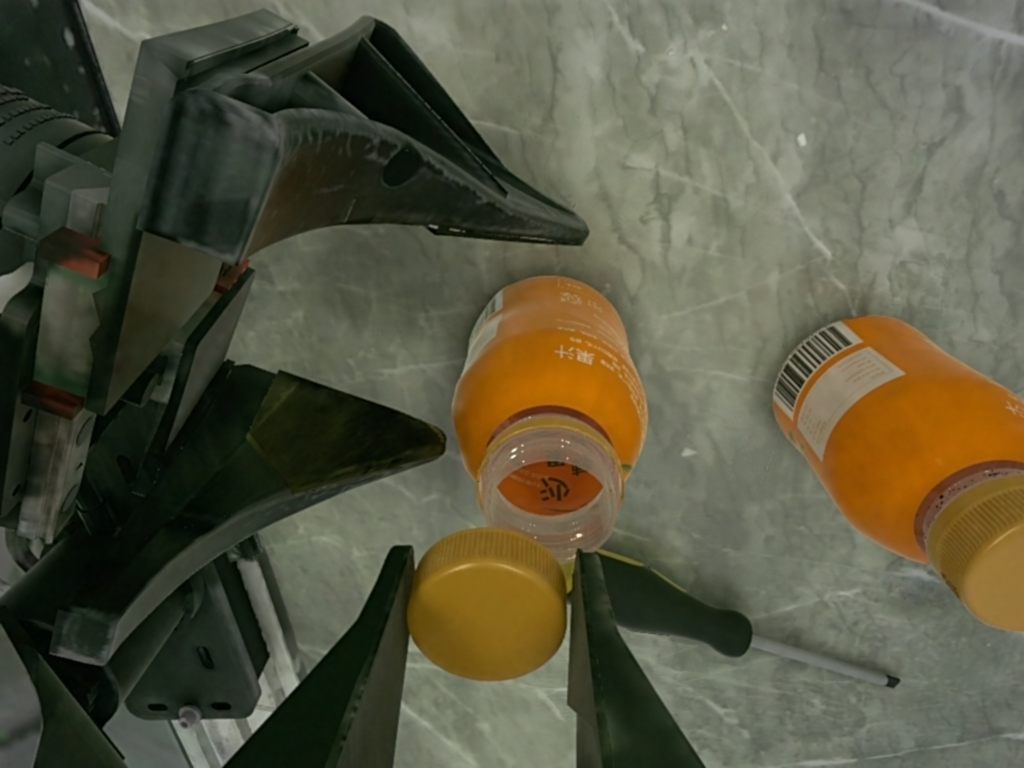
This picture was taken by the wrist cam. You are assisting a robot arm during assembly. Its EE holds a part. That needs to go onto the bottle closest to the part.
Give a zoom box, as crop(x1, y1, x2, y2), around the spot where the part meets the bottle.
crop(300, 360, 700, 760)
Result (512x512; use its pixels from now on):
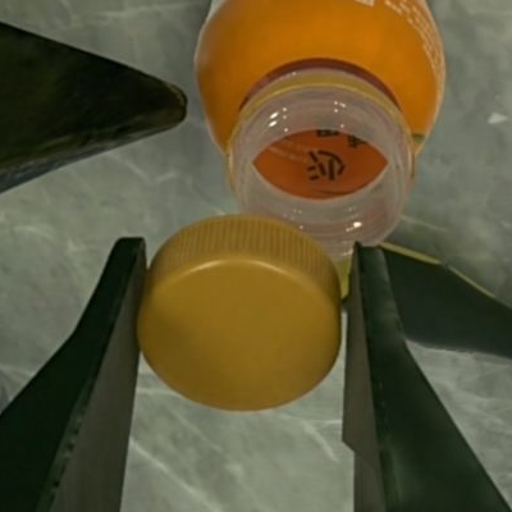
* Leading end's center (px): [242, 293]
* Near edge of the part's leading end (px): [245, 213]
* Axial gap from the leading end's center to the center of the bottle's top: 6 mm
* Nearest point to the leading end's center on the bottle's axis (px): [320, 215]
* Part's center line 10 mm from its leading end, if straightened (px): [238, 330]
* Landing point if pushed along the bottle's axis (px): [245, 272]
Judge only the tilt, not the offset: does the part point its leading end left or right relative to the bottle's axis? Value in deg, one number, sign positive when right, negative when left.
-1
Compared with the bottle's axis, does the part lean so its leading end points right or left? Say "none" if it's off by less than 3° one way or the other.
none
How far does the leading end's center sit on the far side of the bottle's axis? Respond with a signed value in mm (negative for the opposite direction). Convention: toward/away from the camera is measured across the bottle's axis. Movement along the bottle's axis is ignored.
21
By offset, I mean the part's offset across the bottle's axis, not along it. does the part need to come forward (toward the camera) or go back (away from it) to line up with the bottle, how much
forward, 21 mm
